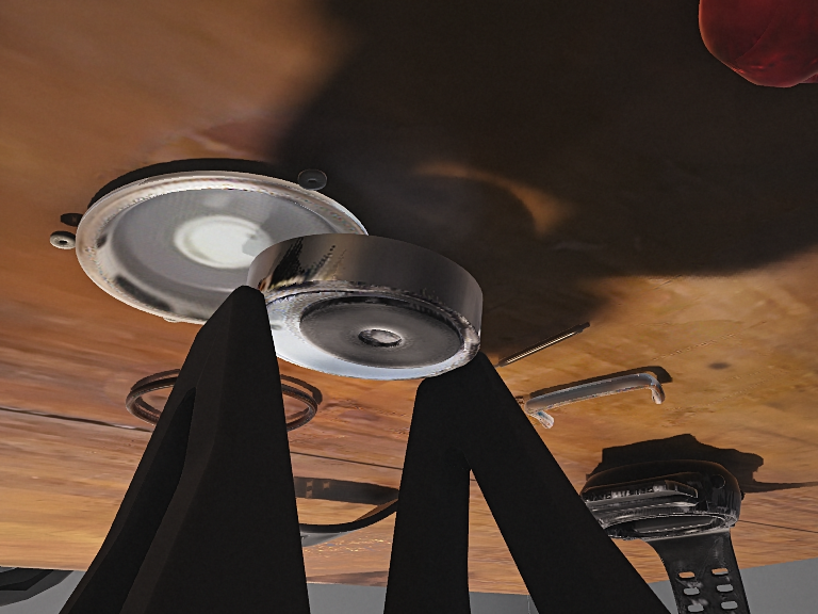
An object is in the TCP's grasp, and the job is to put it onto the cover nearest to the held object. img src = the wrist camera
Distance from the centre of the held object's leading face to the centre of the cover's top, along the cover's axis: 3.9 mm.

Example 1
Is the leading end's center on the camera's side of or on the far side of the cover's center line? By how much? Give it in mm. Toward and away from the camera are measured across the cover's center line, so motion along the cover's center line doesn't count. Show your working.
Leading end at x=365, y=292, cover at x=227, y=251
Gap along the axis ≈ 3.9 mm
Pushed straight on, it lands at x=365, y=269
Its miss has a component of 15.6 px away from the camera
Scale that way ≈ 3.1 px/mm
Offset = 15.6 / 3.1 = 5.0 mm
So: Far side, 5.0 mm

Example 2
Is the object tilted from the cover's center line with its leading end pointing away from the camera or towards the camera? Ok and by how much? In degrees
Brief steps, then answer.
If it were straight, the object would be seen about 65° from end-on
It's seen about 64° from end-on
Its back end leans 65 - 64 = 1° towards the camera, so its leading end points away from the camera
So: Away, 1°

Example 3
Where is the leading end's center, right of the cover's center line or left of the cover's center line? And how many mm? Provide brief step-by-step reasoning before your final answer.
Leading end at x=365, y=292, cover at x=227, y=251
Gap along the axis ≈ 3.9 mm
Pushed straight on, it lands at x=365, y=269
Its miss has a component of 138.0 px right
Scale that way ≈ 6.84 px/mm
Offset = 138.0 / 6.84 = 20.2 mm
So: Right, 20.2 mm

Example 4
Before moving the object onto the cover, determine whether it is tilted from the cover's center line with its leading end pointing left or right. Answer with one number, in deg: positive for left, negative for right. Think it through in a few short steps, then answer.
Leading end at x=365, y=292
10 mm back along its center line: x=357, y=354
If it were straight, that would be at x=367, y=355
The difference has a component of 9.3 px left
At about 6.9 px/mm, that's 9.3 / 6.9 = 1.3 mm
Its back end leans asin(1.3 / 10) = 7° that way, so its leading end points right
So: -7
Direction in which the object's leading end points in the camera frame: [0.09, -0.90, 0.43]
